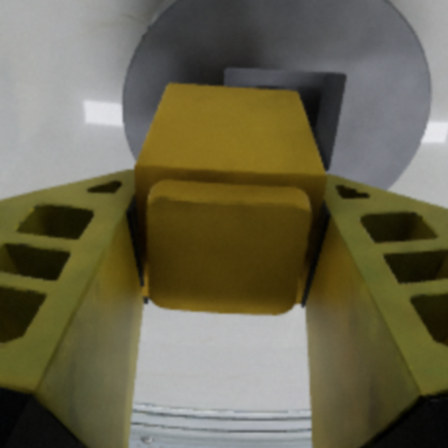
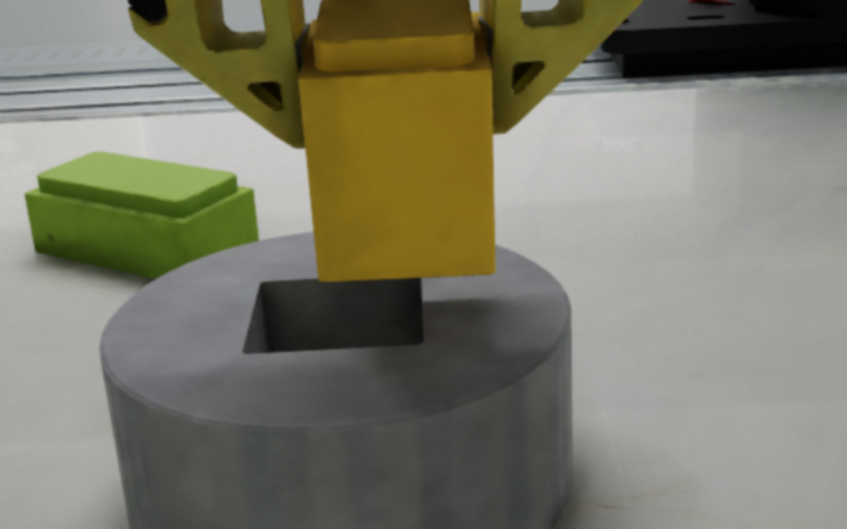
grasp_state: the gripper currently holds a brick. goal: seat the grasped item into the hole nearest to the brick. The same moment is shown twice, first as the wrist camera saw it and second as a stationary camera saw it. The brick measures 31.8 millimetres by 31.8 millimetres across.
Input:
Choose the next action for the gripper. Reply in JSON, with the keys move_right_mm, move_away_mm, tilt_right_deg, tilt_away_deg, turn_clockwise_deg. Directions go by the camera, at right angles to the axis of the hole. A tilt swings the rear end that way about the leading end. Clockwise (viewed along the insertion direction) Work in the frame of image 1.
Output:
{"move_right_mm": 14.1, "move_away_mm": 4.1, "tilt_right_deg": -1, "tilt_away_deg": 6, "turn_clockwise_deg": -1}

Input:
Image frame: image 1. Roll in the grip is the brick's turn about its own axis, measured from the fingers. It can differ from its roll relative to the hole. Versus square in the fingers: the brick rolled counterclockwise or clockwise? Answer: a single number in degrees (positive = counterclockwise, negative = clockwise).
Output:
-1
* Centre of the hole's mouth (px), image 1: (280, 123)
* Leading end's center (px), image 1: (228, 145)
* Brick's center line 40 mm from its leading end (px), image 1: (225, 251)
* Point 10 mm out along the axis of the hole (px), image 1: (284, 143)
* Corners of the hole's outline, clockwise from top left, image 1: (224, 67), (347, 73), (328, 171), (219, 168)
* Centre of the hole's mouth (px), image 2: (336, 311)
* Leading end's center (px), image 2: (407, 237)
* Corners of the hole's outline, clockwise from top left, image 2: (260, 281), (421, 272), (423, 344), (241, 354)
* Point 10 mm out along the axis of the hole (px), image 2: (332, 263)
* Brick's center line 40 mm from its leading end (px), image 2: (395, 33)
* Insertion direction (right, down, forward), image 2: [0.05, 0.92, 0.39]
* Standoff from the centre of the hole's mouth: 15.3 mm
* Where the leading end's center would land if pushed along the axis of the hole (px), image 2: (411, 311)
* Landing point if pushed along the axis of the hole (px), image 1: (229, 115)
